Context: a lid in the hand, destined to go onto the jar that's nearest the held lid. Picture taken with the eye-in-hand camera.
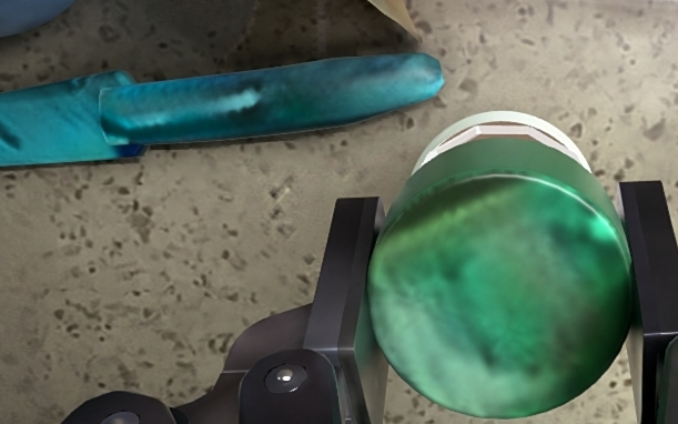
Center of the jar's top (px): [502, 226]
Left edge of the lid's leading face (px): [378, 258]
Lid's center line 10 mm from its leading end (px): [501, 282]
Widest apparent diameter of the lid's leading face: 244 px
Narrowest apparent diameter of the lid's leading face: 230 px
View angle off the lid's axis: 22°
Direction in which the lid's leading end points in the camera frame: [-0.01, -0.38, 0.93]

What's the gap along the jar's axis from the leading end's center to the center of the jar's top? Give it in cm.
Hard to tell from nearly end-on: about 0.20 to 1.80 cm. A side view would help.
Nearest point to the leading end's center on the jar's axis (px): [502, 231]
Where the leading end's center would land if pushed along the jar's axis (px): [503, 253]
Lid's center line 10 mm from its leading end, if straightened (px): [502, 268]

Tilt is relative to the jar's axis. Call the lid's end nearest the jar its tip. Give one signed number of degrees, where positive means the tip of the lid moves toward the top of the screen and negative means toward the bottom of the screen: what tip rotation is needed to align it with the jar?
-14

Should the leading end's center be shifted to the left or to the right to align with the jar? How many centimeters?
0.01 cm left

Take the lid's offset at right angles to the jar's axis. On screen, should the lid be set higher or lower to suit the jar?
higher

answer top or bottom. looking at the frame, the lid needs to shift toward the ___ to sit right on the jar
top
